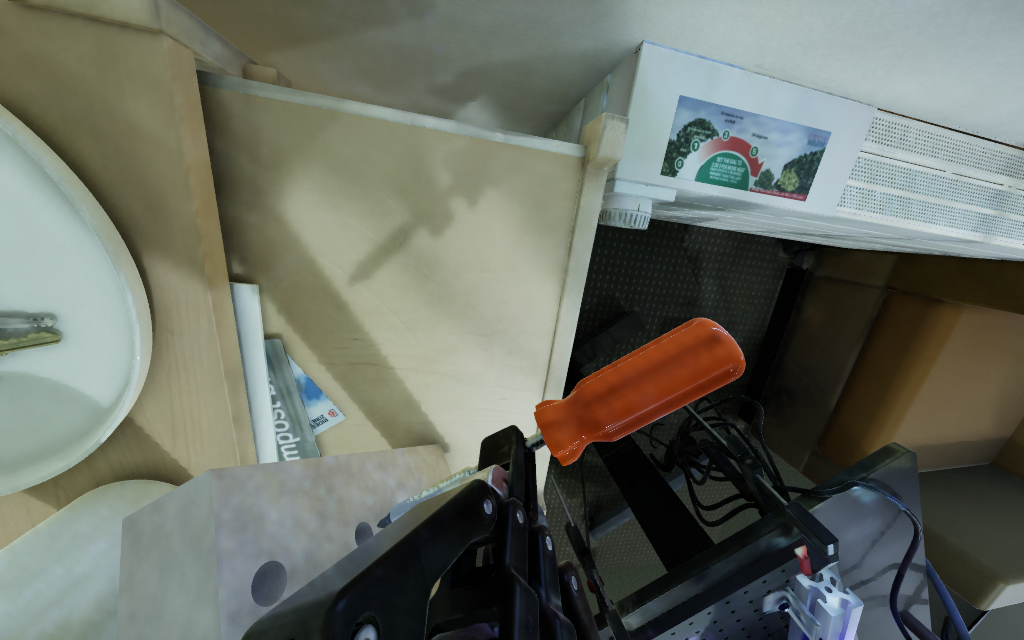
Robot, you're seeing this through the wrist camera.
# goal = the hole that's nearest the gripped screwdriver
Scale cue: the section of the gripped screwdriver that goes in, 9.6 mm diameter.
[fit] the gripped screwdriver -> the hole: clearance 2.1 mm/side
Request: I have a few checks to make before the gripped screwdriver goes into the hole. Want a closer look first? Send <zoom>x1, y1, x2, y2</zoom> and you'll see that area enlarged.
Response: <zoom>350, 490, 450, 590</zoom>
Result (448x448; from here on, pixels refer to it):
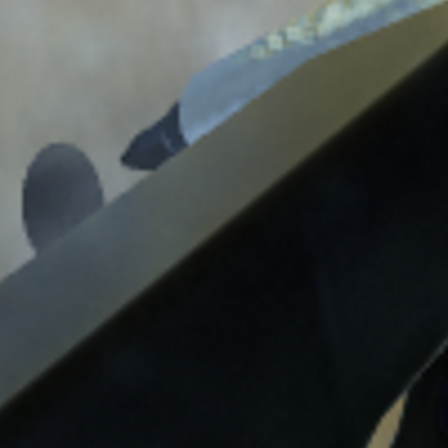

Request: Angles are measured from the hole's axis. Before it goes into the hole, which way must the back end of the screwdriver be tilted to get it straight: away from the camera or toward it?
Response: The back end must be tilted 8° away from the camera.

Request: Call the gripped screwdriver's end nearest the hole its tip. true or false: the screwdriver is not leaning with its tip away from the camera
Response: false

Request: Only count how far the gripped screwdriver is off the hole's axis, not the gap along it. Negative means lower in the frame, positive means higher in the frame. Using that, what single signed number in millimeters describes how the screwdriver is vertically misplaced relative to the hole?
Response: +1.2 mm

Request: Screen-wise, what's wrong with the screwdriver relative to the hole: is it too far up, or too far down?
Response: It's too far up on the screen.

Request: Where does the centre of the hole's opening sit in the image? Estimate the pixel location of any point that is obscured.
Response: (65, 206)

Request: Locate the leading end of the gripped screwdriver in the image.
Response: (123, 161)

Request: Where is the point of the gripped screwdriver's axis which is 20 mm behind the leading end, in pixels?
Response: (258, 89)

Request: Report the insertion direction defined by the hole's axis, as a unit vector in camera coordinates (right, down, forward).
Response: [-0.87, 0.50, 0.03]

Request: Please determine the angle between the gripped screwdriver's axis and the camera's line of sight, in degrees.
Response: 47

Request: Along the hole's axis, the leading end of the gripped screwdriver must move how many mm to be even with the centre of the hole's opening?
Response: 8.5 mm

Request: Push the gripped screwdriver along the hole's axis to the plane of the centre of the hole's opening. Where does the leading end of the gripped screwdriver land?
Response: (60, 196)

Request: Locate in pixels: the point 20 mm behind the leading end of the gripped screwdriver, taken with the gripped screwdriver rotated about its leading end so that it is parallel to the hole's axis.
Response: (271, 78)
